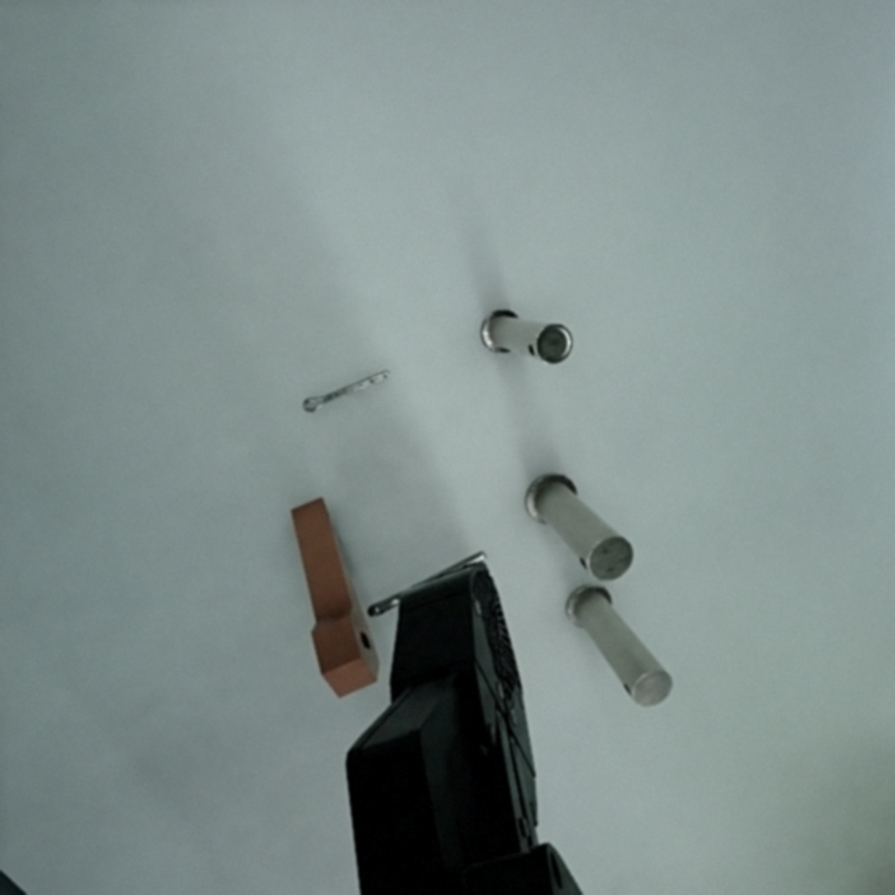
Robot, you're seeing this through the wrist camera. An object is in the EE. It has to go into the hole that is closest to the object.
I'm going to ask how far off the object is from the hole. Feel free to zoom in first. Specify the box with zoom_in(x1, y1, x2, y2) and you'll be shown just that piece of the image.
zoom_in(280, 560, 420, 700)
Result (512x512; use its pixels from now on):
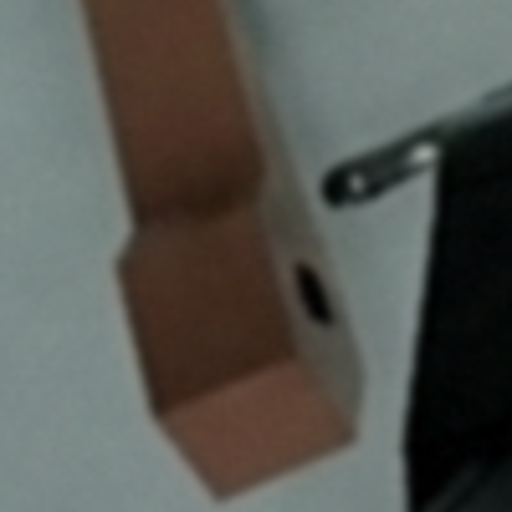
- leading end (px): (324, 197)
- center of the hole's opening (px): (313, 293)
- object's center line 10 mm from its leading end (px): (406, 157)
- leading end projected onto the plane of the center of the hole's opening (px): (280, 216)
